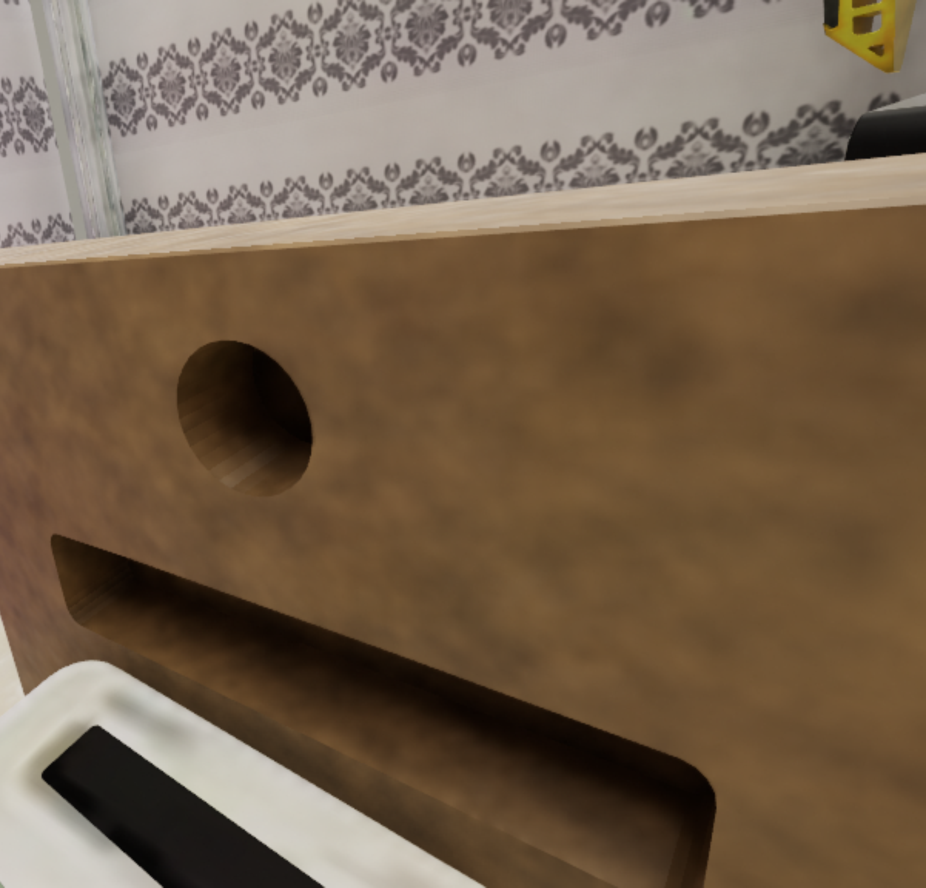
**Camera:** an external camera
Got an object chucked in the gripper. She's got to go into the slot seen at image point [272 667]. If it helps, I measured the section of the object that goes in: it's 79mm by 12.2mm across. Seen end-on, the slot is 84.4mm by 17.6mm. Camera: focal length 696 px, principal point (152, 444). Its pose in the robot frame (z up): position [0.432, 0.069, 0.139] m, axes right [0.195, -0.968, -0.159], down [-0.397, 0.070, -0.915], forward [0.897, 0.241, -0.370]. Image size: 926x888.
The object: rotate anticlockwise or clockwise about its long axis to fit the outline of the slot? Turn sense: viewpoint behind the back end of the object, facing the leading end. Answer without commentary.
Clockwise

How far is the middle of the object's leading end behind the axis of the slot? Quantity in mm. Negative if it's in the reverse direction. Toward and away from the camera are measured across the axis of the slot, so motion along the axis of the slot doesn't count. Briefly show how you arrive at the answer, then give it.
Leading end at (287, 788), slot at (272, 667)
Gap along the axis ≈ 4.0 mm
Pushed straight in, it lands at (305, 766)
Its miss has a component of 47.4 px away from the viewer
Scale that way ≈ 4.61 px/mm
Offset = 47.4 / 4.61 = 10.3 mm
Answer: +10.3

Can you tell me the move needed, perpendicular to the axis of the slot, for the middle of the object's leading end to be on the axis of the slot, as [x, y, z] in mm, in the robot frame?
[1.8, 2.8, 14.2]

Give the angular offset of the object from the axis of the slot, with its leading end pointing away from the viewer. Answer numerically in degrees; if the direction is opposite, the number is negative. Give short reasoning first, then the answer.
Leading end at (287, 788)
10 mm back along its center line: (236, 852)
If it were straight, that would be at (239, 849)
The difference has a component of 4.8 px away from the viewer
At about 3.9 px/mm, that's 4.8 / 3.9 = 1.2 mm
Its back end leans asin(1.2 / 10) = 7° that way, so its leading end points toward the viewer
Answer: -7

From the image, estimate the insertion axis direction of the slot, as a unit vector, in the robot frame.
[0.85, -0.53, 0.00]

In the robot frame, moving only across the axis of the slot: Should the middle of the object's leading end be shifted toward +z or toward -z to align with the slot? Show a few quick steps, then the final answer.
Move to the right ≈ -10.4 mm, along [-0.45, -0.72, -0.53]
Move away from the viewer ≈ -10.3 mm, along [0.28, 0.45, -0.85]
z: -10.4 × -0.53 + -10.3 × -0.85 = 14.3 mm
Answer: +z

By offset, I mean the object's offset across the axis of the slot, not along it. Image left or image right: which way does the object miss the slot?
Image right

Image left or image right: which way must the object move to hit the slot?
Image left

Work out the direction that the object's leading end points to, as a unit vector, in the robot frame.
[0.81, -0.58, 0.11]
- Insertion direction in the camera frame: [0.68, -0.37, 0.63]
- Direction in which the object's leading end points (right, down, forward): [0.70, -0.46, 0.55]
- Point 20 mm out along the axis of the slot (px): (163, 777)
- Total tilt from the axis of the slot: 7°
